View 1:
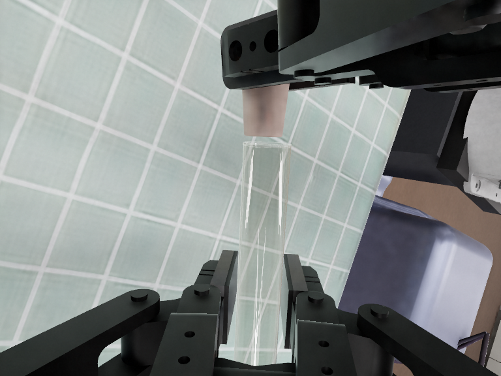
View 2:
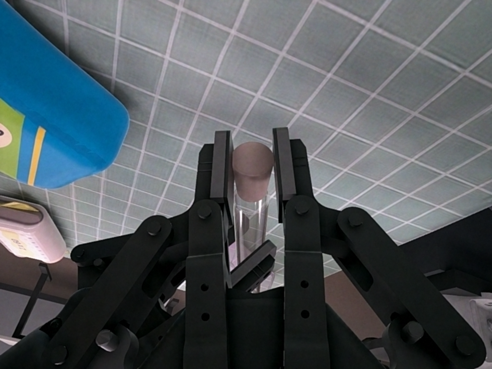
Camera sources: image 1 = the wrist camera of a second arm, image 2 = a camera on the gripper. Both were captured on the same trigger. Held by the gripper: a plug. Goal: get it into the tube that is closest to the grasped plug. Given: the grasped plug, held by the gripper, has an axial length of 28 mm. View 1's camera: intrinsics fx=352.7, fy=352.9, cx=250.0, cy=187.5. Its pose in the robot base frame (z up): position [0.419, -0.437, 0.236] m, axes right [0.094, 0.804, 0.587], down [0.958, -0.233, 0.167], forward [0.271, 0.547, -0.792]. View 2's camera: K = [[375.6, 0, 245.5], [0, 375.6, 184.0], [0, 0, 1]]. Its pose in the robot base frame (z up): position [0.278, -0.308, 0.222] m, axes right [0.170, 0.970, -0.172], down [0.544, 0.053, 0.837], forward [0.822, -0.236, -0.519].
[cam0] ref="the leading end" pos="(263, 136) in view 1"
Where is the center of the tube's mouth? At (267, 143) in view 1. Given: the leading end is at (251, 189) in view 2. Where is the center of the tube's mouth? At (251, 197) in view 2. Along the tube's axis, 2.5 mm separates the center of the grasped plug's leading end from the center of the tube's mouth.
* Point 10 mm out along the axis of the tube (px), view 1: (268, 117)
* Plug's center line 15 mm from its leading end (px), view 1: (264, 98)
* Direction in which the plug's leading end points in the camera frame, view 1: [-0.04, 0.99, 0.17]
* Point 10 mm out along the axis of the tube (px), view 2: (251, 187)
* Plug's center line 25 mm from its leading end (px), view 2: (252, 161)
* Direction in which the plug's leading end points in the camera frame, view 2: [0.00, 0.53, 0.85]
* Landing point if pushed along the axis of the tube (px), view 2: (251, 192)
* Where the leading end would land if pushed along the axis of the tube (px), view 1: (262, 142)

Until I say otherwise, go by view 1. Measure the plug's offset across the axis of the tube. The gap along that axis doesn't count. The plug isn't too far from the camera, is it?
Yes, it is.

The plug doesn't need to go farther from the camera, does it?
No, it doesn't.

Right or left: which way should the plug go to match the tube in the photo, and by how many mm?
Right, 2 mm

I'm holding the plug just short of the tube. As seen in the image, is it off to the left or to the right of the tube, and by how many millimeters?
To the left, 2 mm
